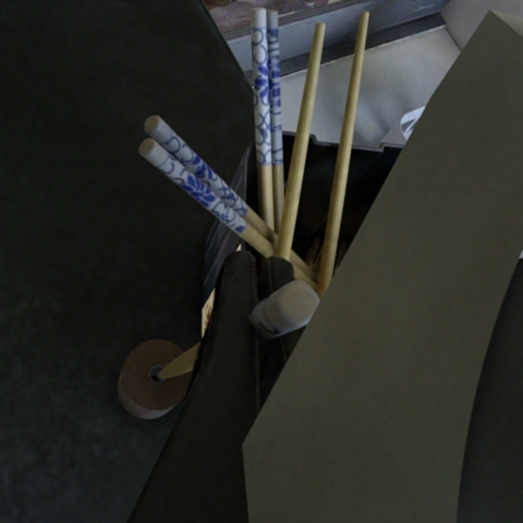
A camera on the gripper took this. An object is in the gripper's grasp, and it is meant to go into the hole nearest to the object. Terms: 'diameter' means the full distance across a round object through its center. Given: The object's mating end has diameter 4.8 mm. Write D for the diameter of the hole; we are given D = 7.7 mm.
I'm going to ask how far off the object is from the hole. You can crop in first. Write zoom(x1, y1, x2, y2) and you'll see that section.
zoom(110, 320, 210, 420)
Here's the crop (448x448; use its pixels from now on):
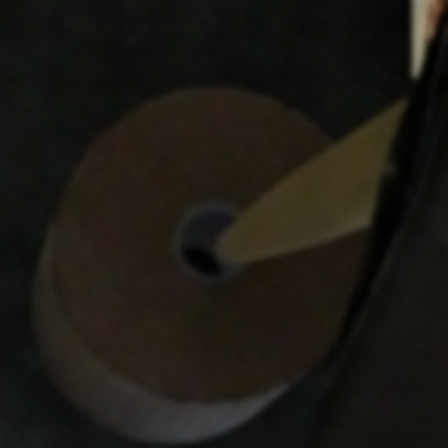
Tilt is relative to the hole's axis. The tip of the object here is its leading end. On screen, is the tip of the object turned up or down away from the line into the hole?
up
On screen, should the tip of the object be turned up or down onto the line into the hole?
down
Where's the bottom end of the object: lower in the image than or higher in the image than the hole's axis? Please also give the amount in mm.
1.0 mm lower
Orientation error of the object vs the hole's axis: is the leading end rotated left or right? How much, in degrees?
1° right
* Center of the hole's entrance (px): [213, 242]
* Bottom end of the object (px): [231, 247]
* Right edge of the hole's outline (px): [247, 243]
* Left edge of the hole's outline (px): [180, 241]
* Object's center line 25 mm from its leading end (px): [250, 237]
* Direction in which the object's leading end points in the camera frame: [-0.24, 0.22, 0.95]
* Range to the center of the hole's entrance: 33.6 cm
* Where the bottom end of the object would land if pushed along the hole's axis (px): [228, 251]
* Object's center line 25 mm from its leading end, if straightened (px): [256, 212]
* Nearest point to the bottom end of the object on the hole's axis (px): [216, 238]
